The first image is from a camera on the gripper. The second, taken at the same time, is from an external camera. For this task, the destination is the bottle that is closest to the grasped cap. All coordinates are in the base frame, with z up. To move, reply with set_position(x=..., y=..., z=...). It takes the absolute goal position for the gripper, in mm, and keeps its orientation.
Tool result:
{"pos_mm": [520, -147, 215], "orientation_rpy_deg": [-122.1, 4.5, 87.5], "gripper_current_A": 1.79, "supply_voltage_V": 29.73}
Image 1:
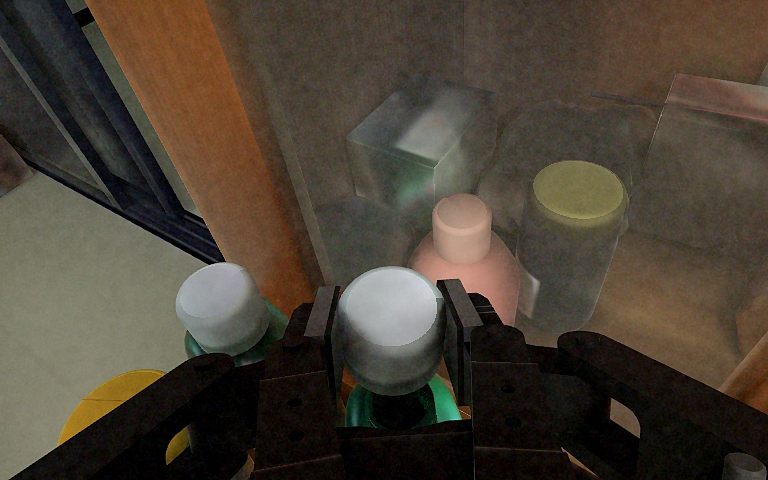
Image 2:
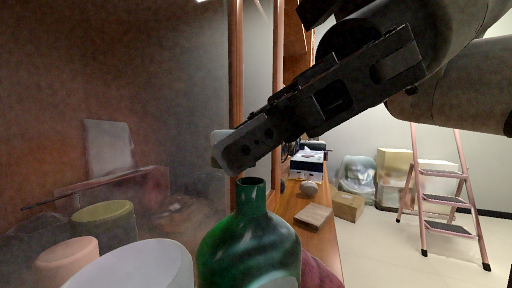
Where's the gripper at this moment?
[520, -147, 215]

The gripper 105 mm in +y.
set_position(x=520, y=-42, z=215)
